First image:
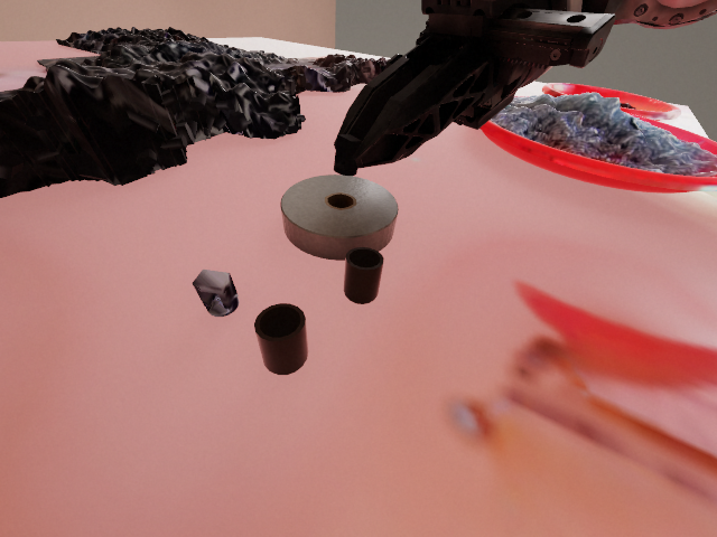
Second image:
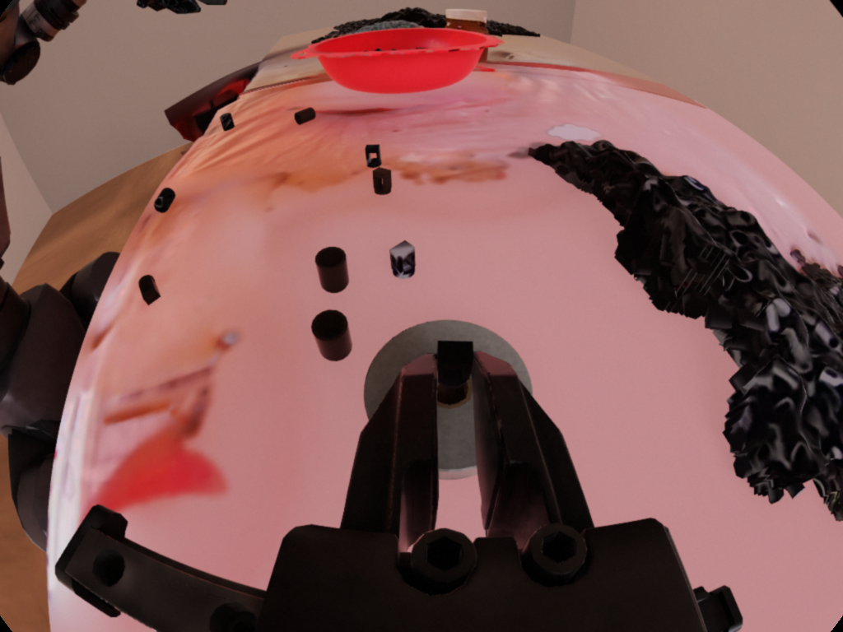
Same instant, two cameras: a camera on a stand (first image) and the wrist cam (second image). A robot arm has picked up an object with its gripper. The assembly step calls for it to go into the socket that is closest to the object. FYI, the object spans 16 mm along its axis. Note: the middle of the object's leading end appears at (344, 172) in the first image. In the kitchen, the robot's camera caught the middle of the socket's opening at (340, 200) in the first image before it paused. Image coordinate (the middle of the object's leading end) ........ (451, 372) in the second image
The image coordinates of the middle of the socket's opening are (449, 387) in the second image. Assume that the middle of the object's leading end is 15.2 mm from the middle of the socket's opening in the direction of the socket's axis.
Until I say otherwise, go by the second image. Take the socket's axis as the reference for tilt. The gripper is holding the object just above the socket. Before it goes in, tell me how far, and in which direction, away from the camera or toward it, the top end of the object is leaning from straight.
8 degrees, toward the camera

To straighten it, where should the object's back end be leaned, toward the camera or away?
It should be leaned away from the camera.

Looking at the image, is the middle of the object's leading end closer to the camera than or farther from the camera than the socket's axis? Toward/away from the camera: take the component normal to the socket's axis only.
closer

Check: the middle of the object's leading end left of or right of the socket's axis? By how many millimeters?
0 mm

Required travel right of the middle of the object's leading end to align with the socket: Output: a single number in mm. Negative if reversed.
0
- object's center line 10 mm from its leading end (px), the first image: (348, 151)
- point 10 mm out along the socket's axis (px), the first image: (341, 183)
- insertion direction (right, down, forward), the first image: [-0.08, 0.71, 0.70]
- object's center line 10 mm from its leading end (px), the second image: (454, 360)
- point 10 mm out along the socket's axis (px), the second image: (450, 373)
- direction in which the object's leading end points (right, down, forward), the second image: [0.02, 0.49, 0.87]
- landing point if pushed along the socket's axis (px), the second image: (449, 392)
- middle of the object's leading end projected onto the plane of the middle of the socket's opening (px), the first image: (343, 199)

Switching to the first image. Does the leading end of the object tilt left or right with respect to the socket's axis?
left

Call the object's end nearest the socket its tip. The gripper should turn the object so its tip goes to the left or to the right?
So the tip goes to the right.

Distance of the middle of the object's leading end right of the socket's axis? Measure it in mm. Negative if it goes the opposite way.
2

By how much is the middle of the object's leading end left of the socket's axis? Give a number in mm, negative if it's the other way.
-2
